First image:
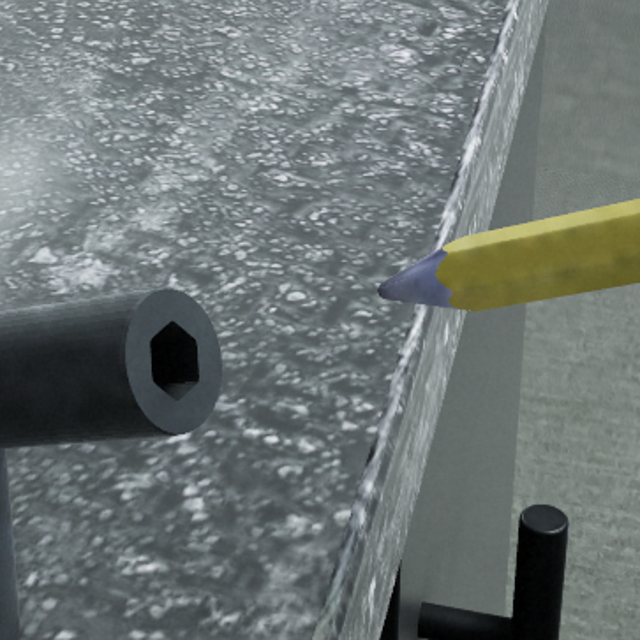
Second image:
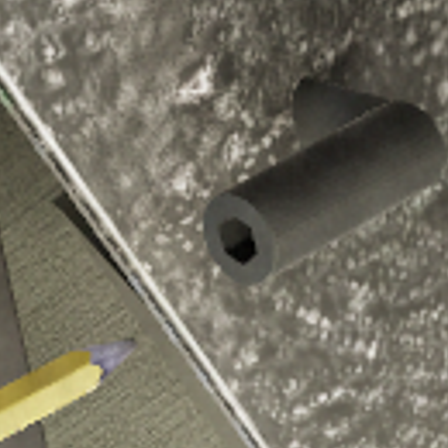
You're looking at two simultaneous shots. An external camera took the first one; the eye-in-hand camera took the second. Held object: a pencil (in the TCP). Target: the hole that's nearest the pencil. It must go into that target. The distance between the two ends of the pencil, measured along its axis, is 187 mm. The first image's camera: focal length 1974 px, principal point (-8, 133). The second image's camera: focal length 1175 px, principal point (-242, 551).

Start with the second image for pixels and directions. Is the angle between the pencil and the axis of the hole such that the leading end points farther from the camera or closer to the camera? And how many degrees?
6 degrees farther
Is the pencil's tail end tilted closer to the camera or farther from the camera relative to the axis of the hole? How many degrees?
6 degrees closer
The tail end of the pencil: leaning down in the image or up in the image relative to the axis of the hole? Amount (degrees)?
1 degree up
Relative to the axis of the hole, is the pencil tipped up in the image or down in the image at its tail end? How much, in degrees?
1 degree up
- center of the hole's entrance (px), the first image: (174, 360)
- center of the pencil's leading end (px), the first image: (381, 291)
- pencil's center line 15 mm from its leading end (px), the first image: (498, 268)
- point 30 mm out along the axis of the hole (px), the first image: (399, 336)
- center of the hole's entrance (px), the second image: (237, 240)
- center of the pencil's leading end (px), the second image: (134, 342)
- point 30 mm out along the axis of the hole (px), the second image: (92, 320)
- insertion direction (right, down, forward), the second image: [0.86, -0.48, 0.18]
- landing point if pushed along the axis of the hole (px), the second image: (255, 274)
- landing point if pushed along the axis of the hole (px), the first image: (195, 315)
